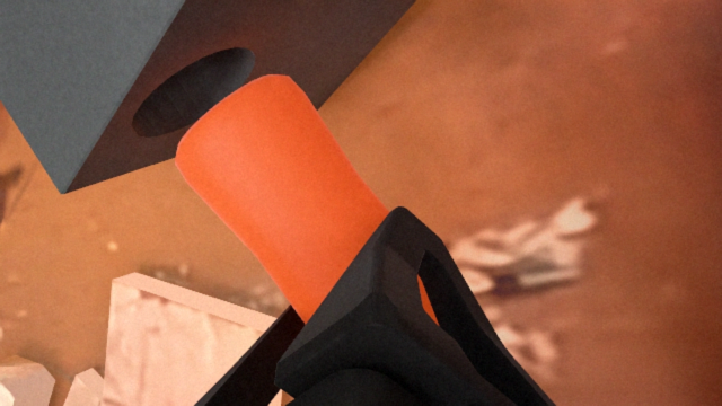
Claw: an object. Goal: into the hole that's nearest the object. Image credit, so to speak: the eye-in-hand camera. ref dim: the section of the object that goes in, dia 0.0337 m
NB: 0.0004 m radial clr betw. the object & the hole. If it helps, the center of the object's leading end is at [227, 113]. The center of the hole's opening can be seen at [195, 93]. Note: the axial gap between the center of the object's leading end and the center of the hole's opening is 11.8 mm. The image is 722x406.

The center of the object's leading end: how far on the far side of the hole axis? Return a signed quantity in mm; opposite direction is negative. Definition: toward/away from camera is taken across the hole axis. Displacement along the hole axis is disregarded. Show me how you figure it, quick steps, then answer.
Leading end at [227, 113], hole at [195, 93]
Gap along the axis ≈ 11.8 mm
Pushed straight in, it lands at [199, 72]
Its miss has a component of 15.2 px nearer to the camera
Scale that way ≈ 1.55 px/mm
Offset = 15.2 / 1.55 = 9.8 mm
Answer: -9.8
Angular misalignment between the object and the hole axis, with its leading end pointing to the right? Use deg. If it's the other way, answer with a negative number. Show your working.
Leading end at [227, 113]
30 mm back along its center line: [307, 215]
If it were straight, that would be at [299, 219]
The difference has a component of 8.4 px to the right
At about 4.41 px/mm, that's 8.4 / 4.41 = 1.9 mm
Its rear end leans asin(1.9 / 30) = 4° that way, so its leading end points to the left
Answer: -4
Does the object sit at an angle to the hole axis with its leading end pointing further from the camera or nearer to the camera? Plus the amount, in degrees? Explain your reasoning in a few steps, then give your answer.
If it were straight, the object would be seen about 72° from end-on
It's seen about 78° from end-on
Its rear end leans 78 - 72 = 6° further from the camera, so its leading end points nearer to the camera
Answer: nearer, 6°
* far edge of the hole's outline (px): [209, 113]
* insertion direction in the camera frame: [-0.57, -0.81, 0.14]
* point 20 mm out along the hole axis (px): [240, 159]
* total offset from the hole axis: 10.4 mm
